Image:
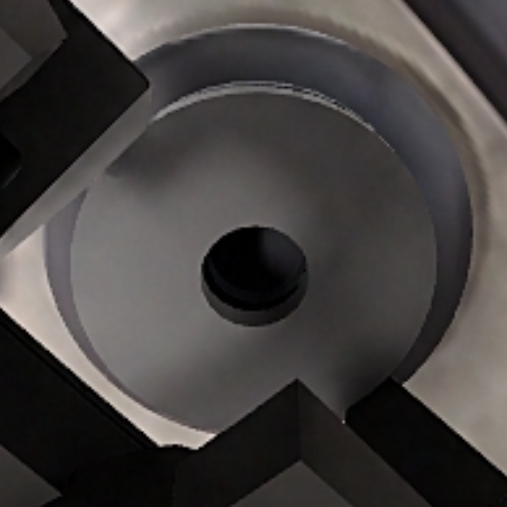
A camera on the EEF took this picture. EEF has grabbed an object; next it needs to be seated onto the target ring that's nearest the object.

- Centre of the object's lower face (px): (253, 263)
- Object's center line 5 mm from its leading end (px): (254, 272)
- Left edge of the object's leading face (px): (76, 261)
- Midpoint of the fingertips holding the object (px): (261, 272)
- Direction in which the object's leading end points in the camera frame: [0.02, -0.40, 0.92]
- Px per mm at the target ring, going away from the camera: 4.4
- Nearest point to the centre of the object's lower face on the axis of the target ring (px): (256, 265)
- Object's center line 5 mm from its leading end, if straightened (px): (253, 271)
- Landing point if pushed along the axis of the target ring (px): (253, 254)

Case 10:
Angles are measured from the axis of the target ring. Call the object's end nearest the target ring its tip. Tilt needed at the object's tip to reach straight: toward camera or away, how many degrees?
Away, 3.7°

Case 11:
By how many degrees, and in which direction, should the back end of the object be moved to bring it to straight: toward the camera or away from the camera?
3.7°, toward the camera

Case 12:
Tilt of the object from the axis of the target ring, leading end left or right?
Left

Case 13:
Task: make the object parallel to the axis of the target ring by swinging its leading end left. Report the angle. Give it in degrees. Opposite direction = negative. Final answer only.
-2.8
